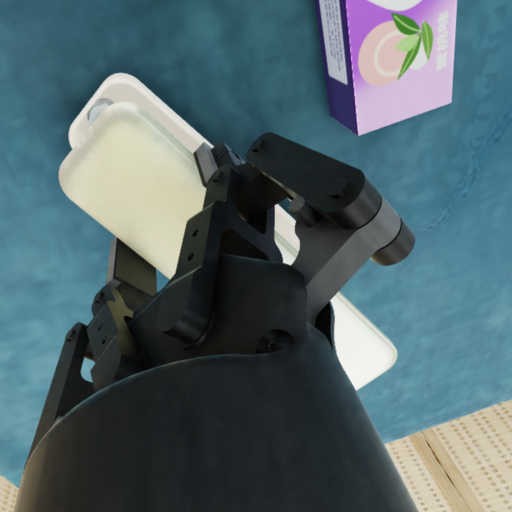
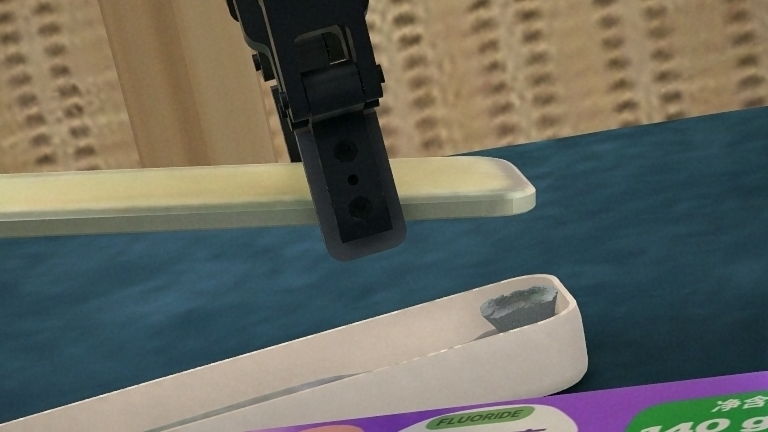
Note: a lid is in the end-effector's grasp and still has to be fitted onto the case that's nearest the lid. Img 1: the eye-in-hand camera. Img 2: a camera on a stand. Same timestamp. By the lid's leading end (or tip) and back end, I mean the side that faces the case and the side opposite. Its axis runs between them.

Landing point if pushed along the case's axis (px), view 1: [228, 222]
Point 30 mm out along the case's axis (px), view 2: [205, 284]
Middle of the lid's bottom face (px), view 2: [169, 208]
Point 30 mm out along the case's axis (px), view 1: [236, 243]
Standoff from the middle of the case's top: 52.9 mm
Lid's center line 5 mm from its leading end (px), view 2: [168, 190]
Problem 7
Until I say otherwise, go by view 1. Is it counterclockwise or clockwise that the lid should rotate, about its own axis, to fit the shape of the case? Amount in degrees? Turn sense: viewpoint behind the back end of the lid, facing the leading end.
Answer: 0 degrees
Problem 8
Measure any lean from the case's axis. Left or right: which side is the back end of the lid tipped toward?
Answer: Left
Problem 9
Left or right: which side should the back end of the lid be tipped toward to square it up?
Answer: Right
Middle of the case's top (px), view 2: [232, 384]
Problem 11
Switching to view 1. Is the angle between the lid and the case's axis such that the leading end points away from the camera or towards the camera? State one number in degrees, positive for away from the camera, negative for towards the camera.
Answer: 12
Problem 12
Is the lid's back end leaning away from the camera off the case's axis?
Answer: No
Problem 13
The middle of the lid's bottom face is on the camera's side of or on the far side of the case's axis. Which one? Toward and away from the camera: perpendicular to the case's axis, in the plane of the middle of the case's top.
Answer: Far side
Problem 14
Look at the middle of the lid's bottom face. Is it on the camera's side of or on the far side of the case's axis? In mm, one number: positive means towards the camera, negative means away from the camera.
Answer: -4.5
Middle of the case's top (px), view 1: [227, 216]
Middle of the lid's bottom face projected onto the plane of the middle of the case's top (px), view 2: [218, 385]
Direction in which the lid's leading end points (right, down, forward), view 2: [0.01, 0.97, 0.23]
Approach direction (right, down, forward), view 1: [-0.20, -0.56, 0.81]
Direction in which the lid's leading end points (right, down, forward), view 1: [-0.03, -0.42, 0.91]
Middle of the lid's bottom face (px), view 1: [247, 275]
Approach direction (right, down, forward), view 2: [0.24, 0.93, 0.26]
